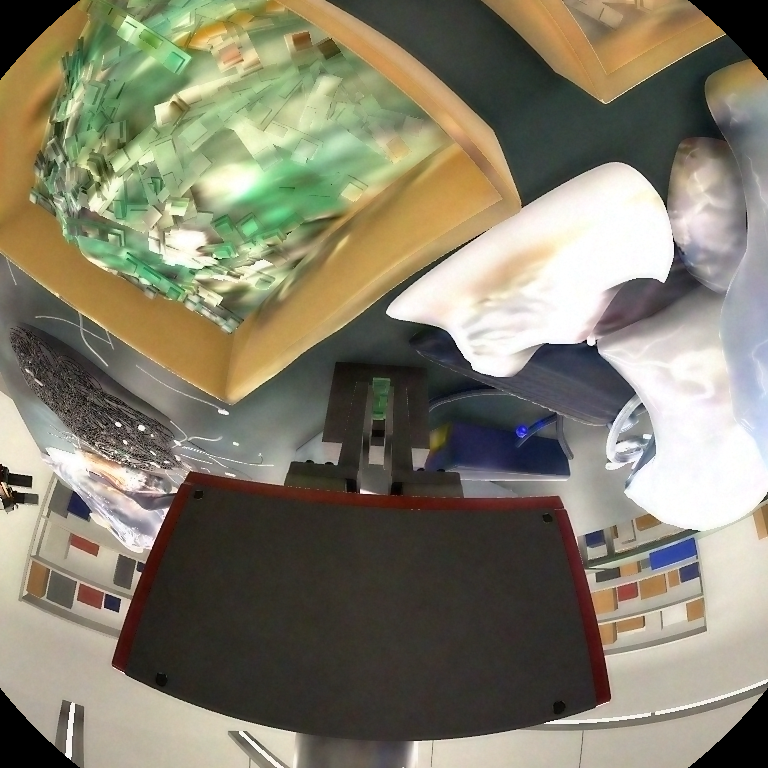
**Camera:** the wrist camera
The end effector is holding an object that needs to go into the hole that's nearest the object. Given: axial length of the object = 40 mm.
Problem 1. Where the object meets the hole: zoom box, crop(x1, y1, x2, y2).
crop(320, 370, 420, 470)
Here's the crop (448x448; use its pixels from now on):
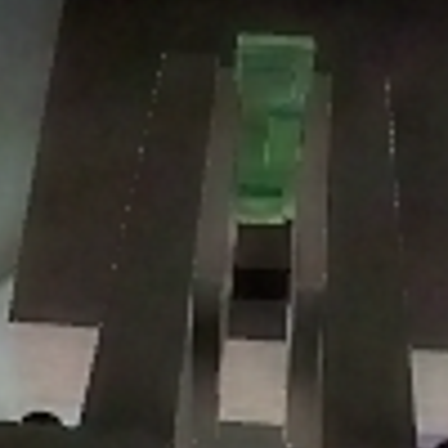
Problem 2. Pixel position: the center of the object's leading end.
x=265, y=217
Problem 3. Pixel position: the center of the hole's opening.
x=261, y=283
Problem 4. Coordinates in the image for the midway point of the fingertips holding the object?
x=269, y=152
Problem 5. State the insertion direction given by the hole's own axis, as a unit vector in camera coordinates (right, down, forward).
[-0.05, 0.61, 0.79]
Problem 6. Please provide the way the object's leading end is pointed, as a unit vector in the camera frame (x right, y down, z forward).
[-0.04, 0.57, 0.82]
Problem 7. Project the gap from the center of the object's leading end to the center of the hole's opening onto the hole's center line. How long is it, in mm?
21.2 mm
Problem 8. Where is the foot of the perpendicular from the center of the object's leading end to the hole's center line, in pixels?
x=266, y=207
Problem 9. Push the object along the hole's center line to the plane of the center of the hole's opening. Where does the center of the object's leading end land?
x=259, y=293
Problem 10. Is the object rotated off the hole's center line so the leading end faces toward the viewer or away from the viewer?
Away
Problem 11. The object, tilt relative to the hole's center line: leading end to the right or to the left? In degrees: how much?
Right, 0.3 degrees
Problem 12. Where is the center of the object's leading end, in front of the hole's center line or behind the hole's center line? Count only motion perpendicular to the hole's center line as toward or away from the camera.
In front
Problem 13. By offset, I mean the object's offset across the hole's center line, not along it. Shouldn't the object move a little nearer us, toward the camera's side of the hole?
No
